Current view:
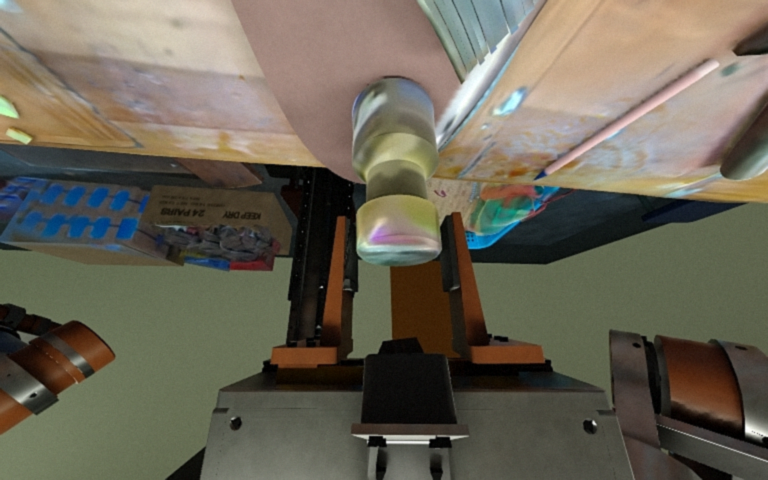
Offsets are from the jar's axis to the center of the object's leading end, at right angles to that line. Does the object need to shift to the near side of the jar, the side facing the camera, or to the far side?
far
